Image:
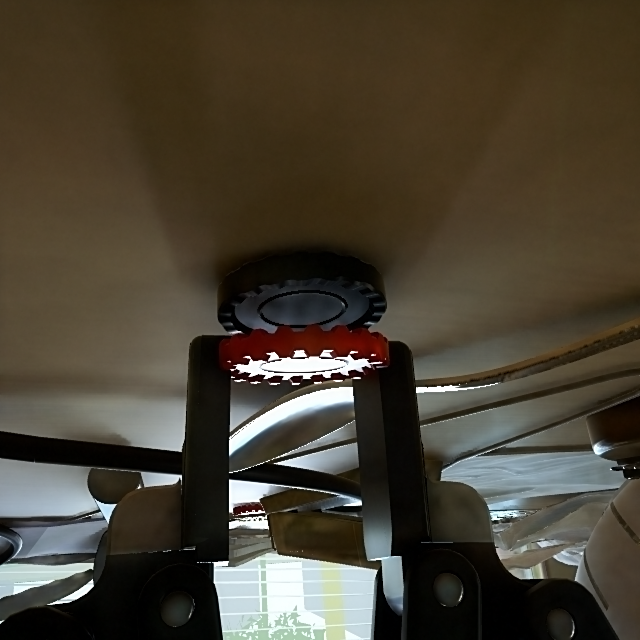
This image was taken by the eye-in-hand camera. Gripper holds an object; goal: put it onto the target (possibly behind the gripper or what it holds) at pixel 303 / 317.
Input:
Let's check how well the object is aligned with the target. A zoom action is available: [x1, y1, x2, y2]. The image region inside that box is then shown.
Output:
[110, 130, 450, 470]
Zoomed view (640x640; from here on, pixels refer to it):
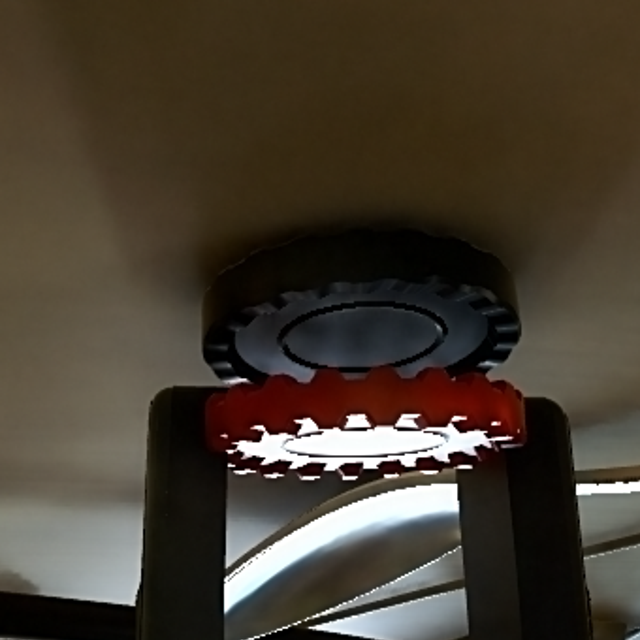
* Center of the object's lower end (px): [363, 402]
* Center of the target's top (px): [363, 352]
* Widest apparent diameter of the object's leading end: 320 px
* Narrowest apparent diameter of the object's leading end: 66 px
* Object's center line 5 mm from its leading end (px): [364, 452]
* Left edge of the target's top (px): [202, 364]
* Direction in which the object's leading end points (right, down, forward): [-0.04, -0.97, 0.24]
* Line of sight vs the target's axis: 67°
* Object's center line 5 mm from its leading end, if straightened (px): [366, 450]
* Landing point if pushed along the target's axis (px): [359, 359]
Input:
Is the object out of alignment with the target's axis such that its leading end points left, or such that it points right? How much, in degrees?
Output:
2° right
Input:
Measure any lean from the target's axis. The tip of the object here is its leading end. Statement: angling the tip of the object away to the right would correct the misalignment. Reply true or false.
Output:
false
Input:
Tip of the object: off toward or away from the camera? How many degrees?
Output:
Toward, 9°
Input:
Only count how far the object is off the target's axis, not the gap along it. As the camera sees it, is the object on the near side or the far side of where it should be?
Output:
the far side
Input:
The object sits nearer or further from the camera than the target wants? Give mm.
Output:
Further, 1.7 mm.
